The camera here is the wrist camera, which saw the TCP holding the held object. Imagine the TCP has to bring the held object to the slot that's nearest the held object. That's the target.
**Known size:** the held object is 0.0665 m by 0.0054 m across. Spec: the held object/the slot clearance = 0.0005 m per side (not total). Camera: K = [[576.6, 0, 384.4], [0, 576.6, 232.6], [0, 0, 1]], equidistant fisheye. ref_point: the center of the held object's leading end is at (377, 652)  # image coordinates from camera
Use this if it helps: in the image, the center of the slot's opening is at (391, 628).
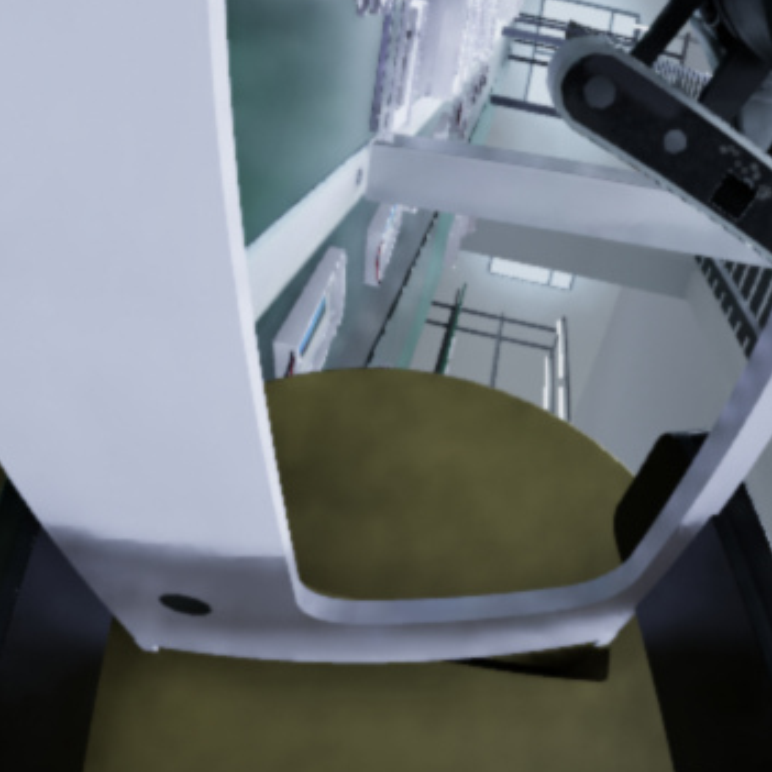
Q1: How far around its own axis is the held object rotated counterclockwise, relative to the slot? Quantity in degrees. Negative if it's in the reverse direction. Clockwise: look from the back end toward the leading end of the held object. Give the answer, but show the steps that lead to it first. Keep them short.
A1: Across its leading end, its midline runs from (145, 634) to (603, 629)
Matched to the slot, that would run from (164, 584) to (609, 684)
So it's rolled about 16° counterclockwise
Final answer: 16

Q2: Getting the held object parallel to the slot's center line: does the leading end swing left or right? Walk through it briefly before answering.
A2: Leading end at (377, 652)
50 mm back along its center line: (389, 437)
If it were straight, that would be at (427, 486)
The difference has a component of 36.4 px left
At about 14.26 px/mm, that's 36.4 / 14.26 = 2.6 mm
Its back end leans asin(2.6 / 50) = 3° that way, so its leading end points right
Final answer: left

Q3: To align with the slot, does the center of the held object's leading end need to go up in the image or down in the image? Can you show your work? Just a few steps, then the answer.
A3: Leading end at (377, 652), slot at (391, 628)
Gap along the axis ≈ 2.5 mm
Pushed straight in, it lands at (375, 655)
Its miss has a component of 27.2 px down in the image
Scale that way ≈ 6.2 px/mm
Offset = 27.2 / 6.2 = 4.4 mm
Final answer: up

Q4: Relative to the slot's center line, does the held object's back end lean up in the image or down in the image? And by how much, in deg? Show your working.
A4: Leading end at (377, 652)
50 mm back along its center line: (389, 437)
If it were straight, that would be at (427, 486)
The difference has a component of 49.2 px up in the image
At about 11.84 px/mm, that's 49.2 / 11.84 = 4.2 mm
Its back end leans asin(4.2 / 50) = 5° that way, so its leading end points down in the image
Final answer: up, 5 deg

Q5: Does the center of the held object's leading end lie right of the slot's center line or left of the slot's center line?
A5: left

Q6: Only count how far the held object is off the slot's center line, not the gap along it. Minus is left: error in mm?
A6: -2.3 mm

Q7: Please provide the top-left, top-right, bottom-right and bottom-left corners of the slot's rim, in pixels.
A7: (188, 543), (610, 644), (607, 682), (172, 577)

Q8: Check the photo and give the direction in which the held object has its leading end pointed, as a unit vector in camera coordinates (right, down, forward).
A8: [-0.03, 0.86, 0.51]

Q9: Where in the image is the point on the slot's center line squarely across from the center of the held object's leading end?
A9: (393, 624)
